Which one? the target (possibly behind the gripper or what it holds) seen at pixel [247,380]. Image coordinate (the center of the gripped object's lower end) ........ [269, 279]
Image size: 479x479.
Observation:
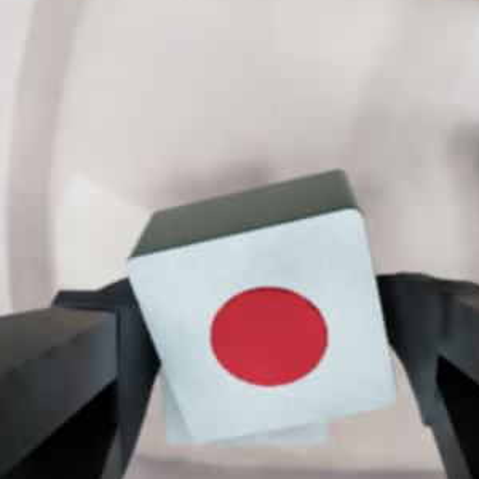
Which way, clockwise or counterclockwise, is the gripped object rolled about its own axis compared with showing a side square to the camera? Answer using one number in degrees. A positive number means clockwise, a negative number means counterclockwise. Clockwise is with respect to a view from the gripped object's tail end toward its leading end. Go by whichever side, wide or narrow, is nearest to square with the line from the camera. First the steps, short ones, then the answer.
Across its leading end, its midline runs from [177, 299] to [365, 258]
Square to the camera, that would run from [173, 277] to [366, 281]
So it's rolled about 15° counterclockwise
=> -15

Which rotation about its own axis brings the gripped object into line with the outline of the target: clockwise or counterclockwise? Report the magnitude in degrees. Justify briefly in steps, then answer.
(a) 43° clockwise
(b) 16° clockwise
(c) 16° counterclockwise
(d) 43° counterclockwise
Across its leading end, its midline runs from [177, 299] to [365, 258]
Matched to the target, that would run from [173, 276] to [366, 282]
So it's rolled about 16° counterclockwise
=> b

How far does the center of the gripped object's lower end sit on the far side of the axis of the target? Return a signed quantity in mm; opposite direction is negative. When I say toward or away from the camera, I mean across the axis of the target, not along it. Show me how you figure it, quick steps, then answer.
Leading end at [269, 279], target at [247, 380]
Gap along the axis ≈ 2.8 mm
Pushed straight on, it lands at [269, 273]
Its miss has a component of 104.9 px closer to the camera
Scale that way ≈ 4.31 px/mm
Offset = 104.9 / 4.31 = 24.3 mm
=> -24.3

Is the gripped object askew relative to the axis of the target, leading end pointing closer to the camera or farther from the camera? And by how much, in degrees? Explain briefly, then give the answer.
If it were straight, the gripped object would be seen about 25° from end-on
It's seen about 26° from end-on
Its tail end leans 26 - 25 = 1° farther from the camera, so its leading end points closer to the camera
=> 1° closer

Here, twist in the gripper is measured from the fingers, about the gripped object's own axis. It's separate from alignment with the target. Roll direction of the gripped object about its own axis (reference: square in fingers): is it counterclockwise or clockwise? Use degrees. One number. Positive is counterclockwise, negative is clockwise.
13

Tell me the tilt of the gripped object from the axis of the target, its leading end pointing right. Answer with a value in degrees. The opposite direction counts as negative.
3

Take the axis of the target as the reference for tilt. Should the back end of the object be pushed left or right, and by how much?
Right, 3°

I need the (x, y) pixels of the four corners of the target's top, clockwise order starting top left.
[153, 299], [341, 301], [328, 445], [164, 445]

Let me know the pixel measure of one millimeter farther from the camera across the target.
3.9

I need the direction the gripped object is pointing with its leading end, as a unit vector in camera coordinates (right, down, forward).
[-0.03, -0.33, 0.94]

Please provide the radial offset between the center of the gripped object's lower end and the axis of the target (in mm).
25.0
